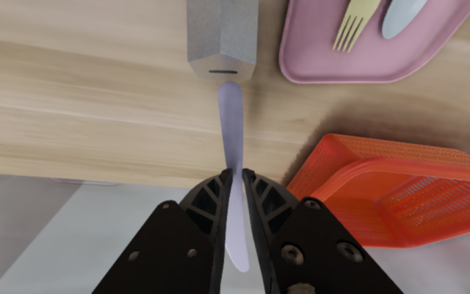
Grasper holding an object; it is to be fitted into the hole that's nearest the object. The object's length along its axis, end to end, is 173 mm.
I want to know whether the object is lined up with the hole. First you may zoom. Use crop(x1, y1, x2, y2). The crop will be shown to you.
crop(170, 30, 290, 150)
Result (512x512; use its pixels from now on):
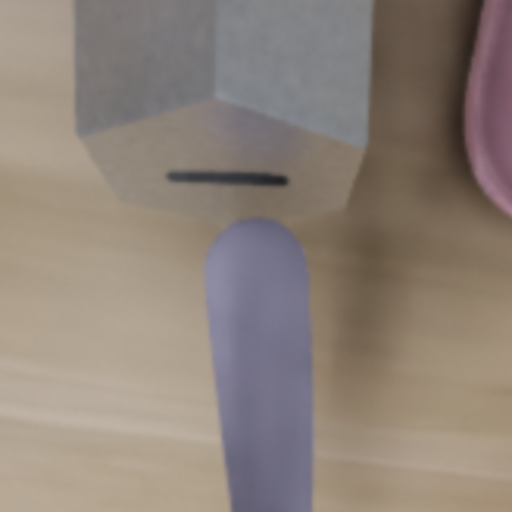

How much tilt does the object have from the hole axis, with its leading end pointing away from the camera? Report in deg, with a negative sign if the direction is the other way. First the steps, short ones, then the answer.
If it were straight, the object would be seen about 72° from end-on
It's seen about 72° from end-on
Its tail end leans 72 - 72 = 0°
Answer: 0

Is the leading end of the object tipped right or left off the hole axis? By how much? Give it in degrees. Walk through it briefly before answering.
Leading end at (255, 219)
50 mm back along its center line: (265, 488)
If it were straight, that would be at (249, 488)
The difference has a component of 15.6 px right
At about 5.09 px/mm, that's 15.6 / 5.09 = 3.1 mm
Its tail end leans asin(3.1 / 50) = 4° that way, so its leading end points left
Answer: Left, 4°
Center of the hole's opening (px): (227, 178)
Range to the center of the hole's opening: 12.1 cm
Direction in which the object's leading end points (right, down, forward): [-0.03, -0.99, -0.14]
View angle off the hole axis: 69°
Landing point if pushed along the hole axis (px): (256, 183)
